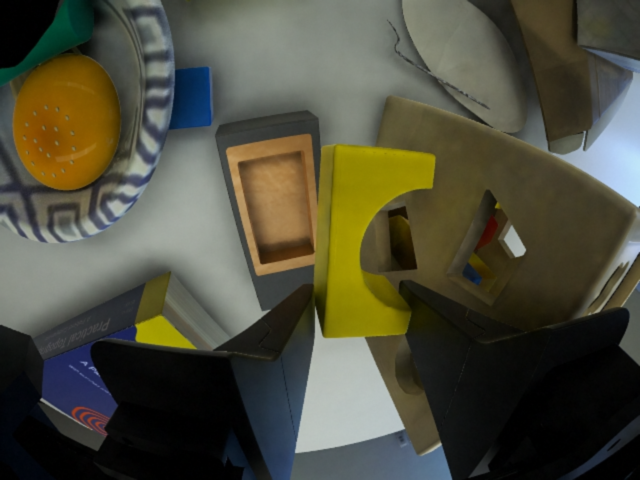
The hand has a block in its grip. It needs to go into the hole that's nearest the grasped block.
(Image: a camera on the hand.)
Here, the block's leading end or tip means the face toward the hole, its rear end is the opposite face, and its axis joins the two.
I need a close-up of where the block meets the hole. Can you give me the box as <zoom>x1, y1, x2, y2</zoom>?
<zoom>150, 0, 510, 360</zoom>
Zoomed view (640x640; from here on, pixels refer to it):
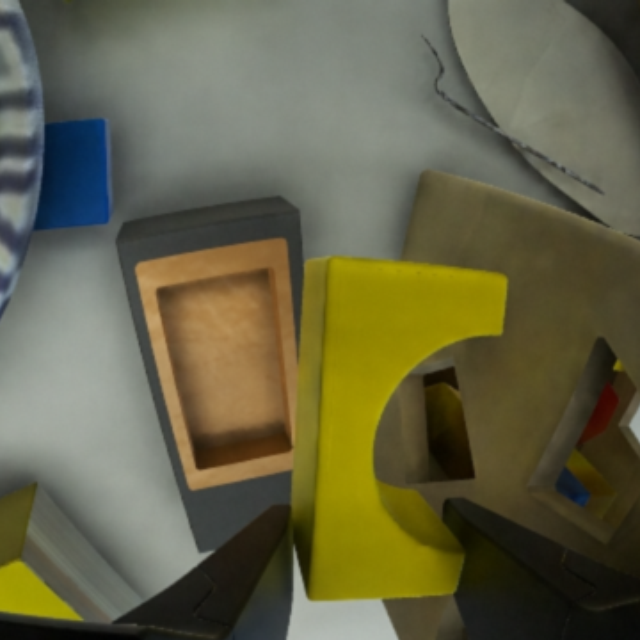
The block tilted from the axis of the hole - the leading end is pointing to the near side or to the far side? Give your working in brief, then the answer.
Leading end at (363, 404)
20 mm back along its center line: (388, 434)
If it were straight, that would be at (399, 460)
The difference has a component of 24.6 px to the near side
At about 4.0 px/mm, that's 24.6 / 4.0 = 6.2 mm
Its rear end leans asin(6.2 / 20) = 18° that way, so its leading end points to the far side
=> Far side
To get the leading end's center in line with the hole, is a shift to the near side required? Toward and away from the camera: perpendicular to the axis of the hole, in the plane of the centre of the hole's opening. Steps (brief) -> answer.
Leading end at (363, 404), hole at (230, 378)
Gap along the axis ≈ 44.4 mm
Pushed straight in, it lands at (311, 324)
Its miss has a component of 16.7 px to the near side
Scale that way ≈ 3.04 px/mm
Offset = 16.7 / 3.04 = 5.5 mm
=> No
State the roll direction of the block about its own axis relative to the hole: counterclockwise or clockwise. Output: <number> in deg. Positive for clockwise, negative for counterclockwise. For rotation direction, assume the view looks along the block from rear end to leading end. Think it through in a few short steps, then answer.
Across its leading end, its midline runs from (295, 402) to (428, 406)
Matched to the hole, that would run from (295, 414) to (428, 394)
So it's rolled about 11° clockwise
=> +11
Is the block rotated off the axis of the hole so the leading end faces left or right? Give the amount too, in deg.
1° right
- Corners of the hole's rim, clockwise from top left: (154, 288), (274, 266), (293, 451), (196, 471)
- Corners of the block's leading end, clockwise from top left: (303, 258), (442, 270), (410, 526), (288, 528)
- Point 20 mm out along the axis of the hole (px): (240, 414)
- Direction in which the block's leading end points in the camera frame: [-0.11, -0.31, 0.94]
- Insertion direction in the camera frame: [-0.24, -0.55, 0.80]
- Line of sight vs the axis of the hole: 29°
